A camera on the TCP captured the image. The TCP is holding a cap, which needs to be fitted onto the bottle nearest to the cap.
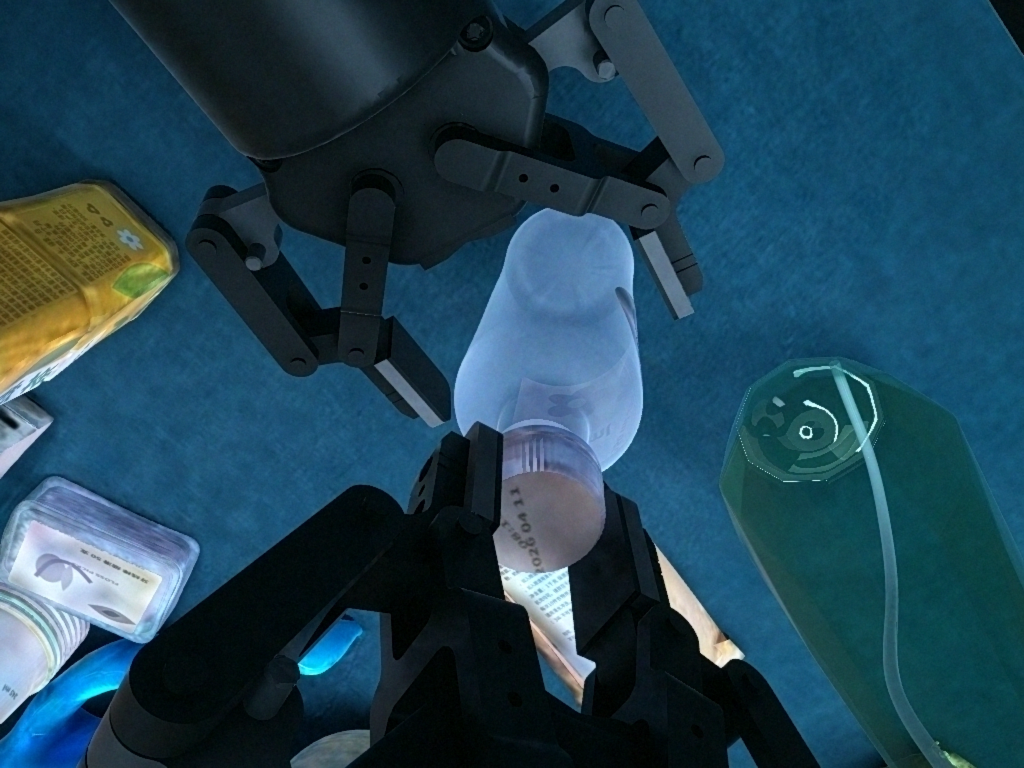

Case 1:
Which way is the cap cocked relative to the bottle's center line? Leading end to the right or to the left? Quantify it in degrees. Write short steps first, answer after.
Leading end at (536, 480)
10 mm back along its center line: (538, 504)
If it were straight, that would be at (534, 502)
The difference has a component of 4.4 px to the right
At about 4.16 px/mm, that's 4.4 / 4.16 = 1.1 mm
Its back end leans asin(1.1 / 10) = 6° that way, so its leading end points to the left
Answer: 6 degrees left

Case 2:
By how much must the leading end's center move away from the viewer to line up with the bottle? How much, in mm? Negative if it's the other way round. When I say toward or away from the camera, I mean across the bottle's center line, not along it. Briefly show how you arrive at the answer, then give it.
Leading end at (536, 480), bottle at (538, 462)
Gap along the axis ≈ 5.8 mm
Pushed straight on, it lands at (537, 468)
Its miss has a component of 6.7 px away from the viewer
Scale that way ≈ 3.34 px/mm
Offset = 6.7 / 3.34 = 2.0 mm
Answer: -2.0
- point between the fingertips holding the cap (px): (536, 502)
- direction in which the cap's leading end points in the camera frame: [-0.02, -0.46, 0.89]
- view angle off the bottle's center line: 31 degrees
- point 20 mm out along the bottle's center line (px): (533, 505)
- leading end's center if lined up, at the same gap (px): (537, 473)
